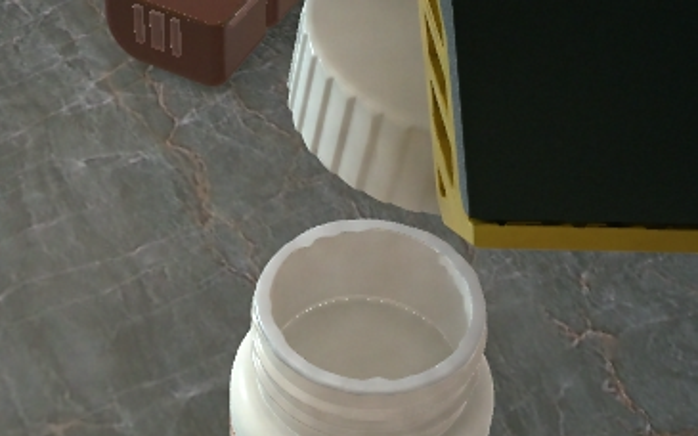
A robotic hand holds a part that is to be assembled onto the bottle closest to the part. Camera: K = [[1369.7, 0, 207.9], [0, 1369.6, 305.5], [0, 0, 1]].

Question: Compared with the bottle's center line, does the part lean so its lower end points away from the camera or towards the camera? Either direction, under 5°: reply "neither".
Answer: neither
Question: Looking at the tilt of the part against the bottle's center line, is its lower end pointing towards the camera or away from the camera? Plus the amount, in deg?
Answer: 3° away
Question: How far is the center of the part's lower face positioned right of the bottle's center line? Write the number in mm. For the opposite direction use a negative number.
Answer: 5.5
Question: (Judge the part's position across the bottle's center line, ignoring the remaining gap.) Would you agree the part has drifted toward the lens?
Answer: No
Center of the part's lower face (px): (432, 105)
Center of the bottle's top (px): (370, 300)
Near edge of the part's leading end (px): (419, 213)
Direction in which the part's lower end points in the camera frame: [-0.08, 0.60, 0.80]
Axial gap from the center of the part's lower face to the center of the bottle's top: 30.7 mm
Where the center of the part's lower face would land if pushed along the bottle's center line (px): (412, 252)
